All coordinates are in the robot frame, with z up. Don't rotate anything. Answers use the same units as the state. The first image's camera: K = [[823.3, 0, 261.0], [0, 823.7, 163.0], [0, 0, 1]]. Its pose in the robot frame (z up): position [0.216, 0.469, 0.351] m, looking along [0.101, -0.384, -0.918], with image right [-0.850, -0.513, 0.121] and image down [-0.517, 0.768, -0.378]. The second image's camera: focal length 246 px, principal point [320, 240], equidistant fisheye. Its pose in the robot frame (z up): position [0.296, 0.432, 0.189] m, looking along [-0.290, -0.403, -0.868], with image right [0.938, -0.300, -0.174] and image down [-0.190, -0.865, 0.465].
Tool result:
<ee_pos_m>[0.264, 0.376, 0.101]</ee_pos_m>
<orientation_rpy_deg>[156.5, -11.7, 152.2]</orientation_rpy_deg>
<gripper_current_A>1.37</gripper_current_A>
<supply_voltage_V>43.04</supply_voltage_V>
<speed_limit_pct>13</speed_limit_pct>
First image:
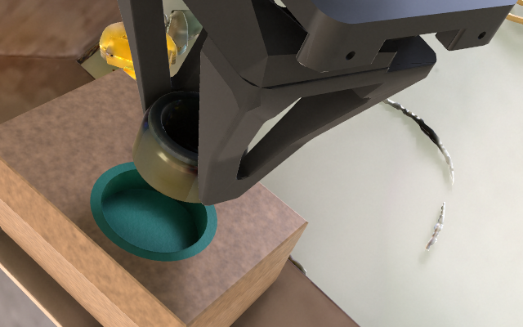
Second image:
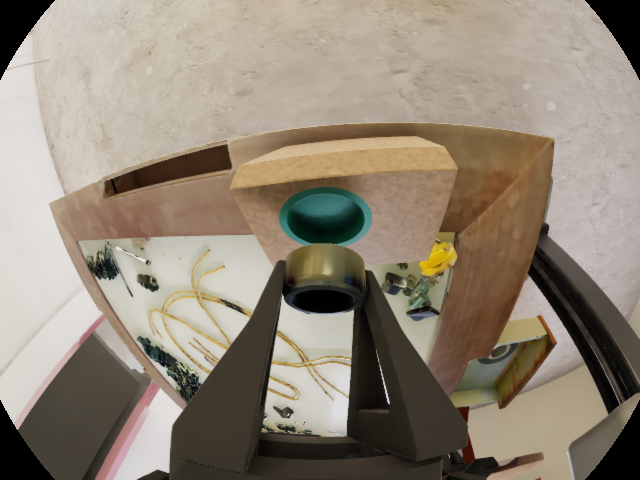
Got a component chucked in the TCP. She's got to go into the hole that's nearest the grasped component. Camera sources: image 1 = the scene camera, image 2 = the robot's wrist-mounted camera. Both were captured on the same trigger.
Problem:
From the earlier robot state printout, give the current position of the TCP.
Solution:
[0.264, 0.376, 0.101]

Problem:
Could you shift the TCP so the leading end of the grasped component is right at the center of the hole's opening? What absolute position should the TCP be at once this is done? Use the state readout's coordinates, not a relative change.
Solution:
[0.266, 0.390, 0.085]
